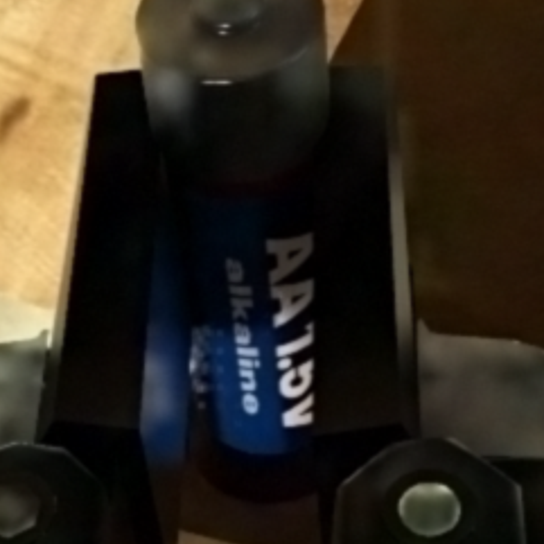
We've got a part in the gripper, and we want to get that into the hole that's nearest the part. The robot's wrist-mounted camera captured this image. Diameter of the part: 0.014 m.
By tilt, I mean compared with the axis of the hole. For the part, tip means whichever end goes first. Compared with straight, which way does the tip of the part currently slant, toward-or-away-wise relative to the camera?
Away from the camera

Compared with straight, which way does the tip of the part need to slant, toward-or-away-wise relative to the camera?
Toward the camera

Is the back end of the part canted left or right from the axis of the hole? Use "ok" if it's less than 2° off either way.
right

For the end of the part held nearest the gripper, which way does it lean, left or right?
right

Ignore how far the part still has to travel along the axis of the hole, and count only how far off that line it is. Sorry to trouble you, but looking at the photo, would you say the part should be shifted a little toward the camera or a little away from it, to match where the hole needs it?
toward

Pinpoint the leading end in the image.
[269, 394]

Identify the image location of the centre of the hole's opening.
[275, 432]

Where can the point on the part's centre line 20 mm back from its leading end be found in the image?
[255, 261]

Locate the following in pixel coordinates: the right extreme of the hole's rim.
[361, 416]

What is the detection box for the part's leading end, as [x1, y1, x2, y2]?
[195, 335, 343, 457]

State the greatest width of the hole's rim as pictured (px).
173

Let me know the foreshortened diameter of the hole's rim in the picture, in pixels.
134

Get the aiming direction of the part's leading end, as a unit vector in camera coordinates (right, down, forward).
[0.09, 0.64, 0.76]

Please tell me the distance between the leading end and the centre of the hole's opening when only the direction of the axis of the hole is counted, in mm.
3.5

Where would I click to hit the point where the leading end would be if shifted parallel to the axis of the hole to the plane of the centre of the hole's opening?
[273, 418]

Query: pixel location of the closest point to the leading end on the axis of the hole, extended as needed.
[271, 409]

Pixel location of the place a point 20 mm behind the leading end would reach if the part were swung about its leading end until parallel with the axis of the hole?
[241, 245]
